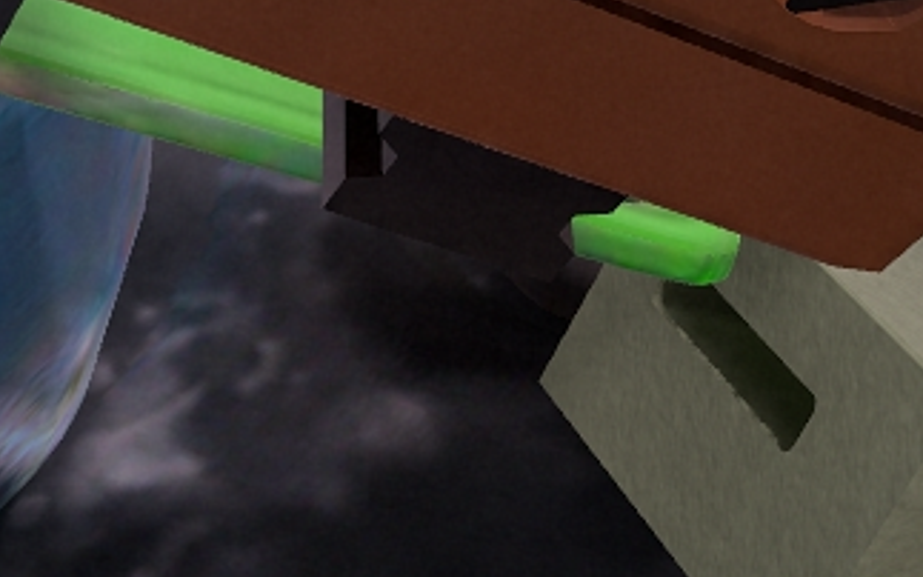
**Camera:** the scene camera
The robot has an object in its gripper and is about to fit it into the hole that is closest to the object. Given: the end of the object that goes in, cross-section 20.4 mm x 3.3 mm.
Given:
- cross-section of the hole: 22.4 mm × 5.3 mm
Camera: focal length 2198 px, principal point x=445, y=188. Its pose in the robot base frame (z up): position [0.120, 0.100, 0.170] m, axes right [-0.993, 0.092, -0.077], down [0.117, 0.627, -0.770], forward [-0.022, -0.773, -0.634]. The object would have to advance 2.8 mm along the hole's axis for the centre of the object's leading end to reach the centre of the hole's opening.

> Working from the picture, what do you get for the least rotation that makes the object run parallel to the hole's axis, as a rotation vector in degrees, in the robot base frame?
[-7, -9, 14]
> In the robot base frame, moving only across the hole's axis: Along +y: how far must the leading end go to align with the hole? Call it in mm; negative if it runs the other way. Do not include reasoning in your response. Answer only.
5.4
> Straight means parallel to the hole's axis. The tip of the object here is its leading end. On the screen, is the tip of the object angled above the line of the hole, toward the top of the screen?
No
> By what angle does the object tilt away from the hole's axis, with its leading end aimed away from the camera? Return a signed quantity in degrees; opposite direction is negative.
-18
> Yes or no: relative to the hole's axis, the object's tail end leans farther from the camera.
Yes
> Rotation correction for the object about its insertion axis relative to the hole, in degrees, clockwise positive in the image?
+3
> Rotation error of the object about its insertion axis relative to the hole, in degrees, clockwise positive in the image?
-3
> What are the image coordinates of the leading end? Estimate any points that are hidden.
x=727, y=236
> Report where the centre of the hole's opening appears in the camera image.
x=730, y=348
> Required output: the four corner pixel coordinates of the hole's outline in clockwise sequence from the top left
x=678, y=247, x=820, y=402, x=786, y=457, x=648, y=299
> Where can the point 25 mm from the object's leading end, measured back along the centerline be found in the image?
x=443, y=154
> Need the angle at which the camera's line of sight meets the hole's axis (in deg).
47
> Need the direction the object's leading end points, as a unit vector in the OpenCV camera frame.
[0.92, 0.26, 0.29]
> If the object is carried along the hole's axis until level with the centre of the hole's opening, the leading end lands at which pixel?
x=752, y=243
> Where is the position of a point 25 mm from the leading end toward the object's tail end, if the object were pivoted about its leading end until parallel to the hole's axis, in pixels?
x=483, y=176
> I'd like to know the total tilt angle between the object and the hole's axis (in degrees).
18
